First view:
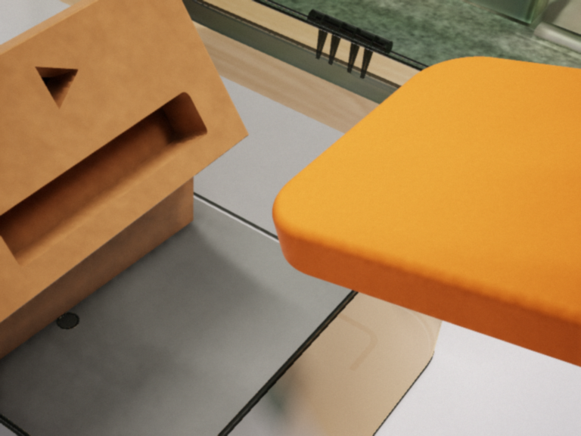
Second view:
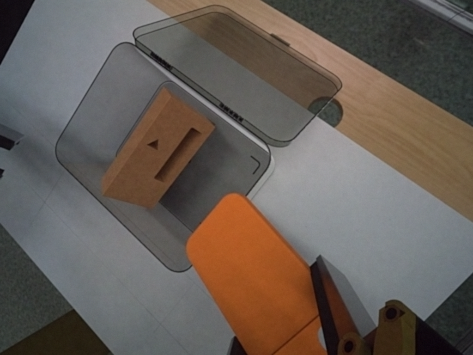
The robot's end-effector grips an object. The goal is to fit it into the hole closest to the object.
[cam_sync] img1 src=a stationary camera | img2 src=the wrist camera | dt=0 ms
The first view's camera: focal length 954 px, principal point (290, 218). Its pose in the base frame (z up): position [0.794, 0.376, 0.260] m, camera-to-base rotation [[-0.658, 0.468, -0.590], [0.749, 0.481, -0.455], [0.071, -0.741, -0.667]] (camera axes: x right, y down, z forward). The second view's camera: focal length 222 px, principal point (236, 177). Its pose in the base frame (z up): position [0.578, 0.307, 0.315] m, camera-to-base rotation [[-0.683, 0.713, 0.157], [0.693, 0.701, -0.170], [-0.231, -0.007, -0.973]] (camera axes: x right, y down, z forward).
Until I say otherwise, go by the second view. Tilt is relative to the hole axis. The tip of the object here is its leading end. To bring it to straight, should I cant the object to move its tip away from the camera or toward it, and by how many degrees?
Tip away from the camera, 14°
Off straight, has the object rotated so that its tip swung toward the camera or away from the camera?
Toward the camera
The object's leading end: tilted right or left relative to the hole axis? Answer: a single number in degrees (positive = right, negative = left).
-9
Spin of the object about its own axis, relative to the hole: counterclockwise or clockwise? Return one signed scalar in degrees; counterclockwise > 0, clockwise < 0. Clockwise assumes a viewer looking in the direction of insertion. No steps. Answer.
1
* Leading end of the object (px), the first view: (356, 144)
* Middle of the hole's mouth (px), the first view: (109, 173)
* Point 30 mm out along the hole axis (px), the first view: (163, 166)
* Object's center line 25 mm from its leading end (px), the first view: (451, 165)
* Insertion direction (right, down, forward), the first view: [-0.66, 0.02, 0.75]
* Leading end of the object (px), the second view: (208, 217)
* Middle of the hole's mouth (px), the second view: (177, 156)
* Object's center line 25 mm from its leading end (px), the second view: (225, 239)
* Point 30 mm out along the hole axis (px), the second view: (184, 169)
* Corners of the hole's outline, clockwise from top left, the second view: (191, 126), (202, 133), (164, 182), (153, 178)
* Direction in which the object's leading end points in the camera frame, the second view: [-0.60, -0.65, 0.46]
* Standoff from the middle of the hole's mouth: 106.8 mm
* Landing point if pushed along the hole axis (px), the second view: (177, 156)
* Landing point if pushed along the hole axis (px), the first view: (110, 173)
